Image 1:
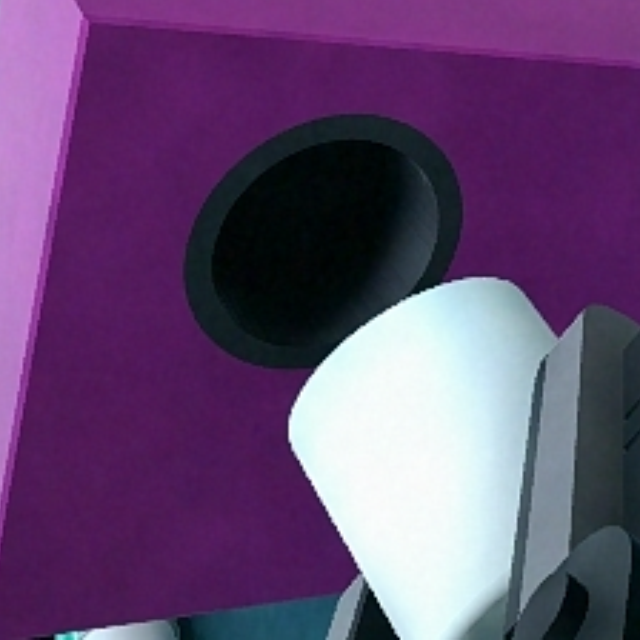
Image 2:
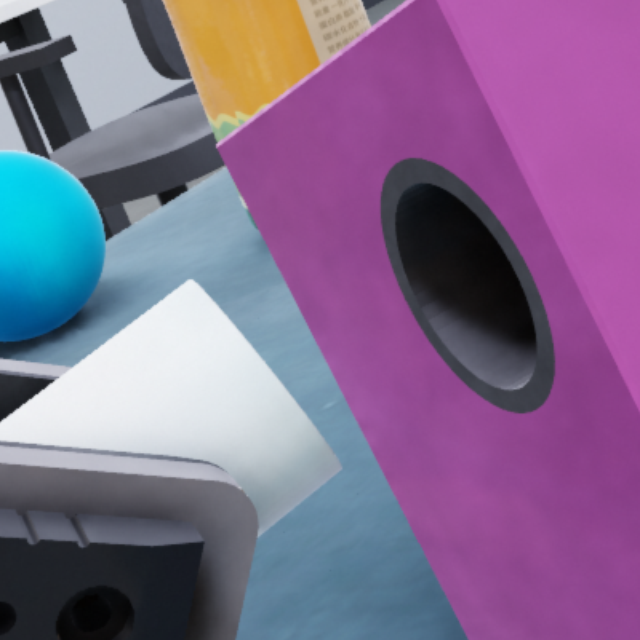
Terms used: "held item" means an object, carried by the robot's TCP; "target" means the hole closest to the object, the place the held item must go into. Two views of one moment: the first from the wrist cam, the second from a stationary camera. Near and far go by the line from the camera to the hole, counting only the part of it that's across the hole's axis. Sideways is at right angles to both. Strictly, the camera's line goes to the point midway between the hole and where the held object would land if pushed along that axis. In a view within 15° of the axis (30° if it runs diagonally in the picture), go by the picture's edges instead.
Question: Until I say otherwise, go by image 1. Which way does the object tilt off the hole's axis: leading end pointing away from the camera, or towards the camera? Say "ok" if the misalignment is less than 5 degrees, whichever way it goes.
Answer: Towards
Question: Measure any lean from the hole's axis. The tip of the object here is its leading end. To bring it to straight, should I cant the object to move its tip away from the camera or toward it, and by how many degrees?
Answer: Tip away from the camera, 18°
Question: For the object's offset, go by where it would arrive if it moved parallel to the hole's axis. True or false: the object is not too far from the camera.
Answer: True
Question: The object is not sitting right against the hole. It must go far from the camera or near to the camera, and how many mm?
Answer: Far from the camera, by 2.8 mm.
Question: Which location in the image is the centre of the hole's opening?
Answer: (329, 246)
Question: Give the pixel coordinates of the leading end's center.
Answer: (411, 373)
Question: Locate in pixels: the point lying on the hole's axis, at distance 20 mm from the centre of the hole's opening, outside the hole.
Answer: (404, 354)
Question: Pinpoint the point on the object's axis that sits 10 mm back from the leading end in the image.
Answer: (468, 460)
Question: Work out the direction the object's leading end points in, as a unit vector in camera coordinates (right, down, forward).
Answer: [-0.51, -0.65, 0.56]
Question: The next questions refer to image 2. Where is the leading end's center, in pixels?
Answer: (267, 373)
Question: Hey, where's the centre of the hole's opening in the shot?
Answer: (463, 288)
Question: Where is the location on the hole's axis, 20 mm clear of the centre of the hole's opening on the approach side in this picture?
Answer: (314, 369)
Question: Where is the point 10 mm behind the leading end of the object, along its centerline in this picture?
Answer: (188, 435)
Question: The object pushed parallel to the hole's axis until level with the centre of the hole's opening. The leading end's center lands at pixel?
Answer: (461, 268)
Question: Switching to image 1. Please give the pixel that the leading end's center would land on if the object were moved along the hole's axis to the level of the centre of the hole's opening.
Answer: (314, 232)
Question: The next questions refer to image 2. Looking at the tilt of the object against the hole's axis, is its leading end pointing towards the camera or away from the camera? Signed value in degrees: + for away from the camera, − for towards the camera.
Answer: -15
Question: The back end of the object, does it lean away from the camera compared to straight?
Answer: Yes
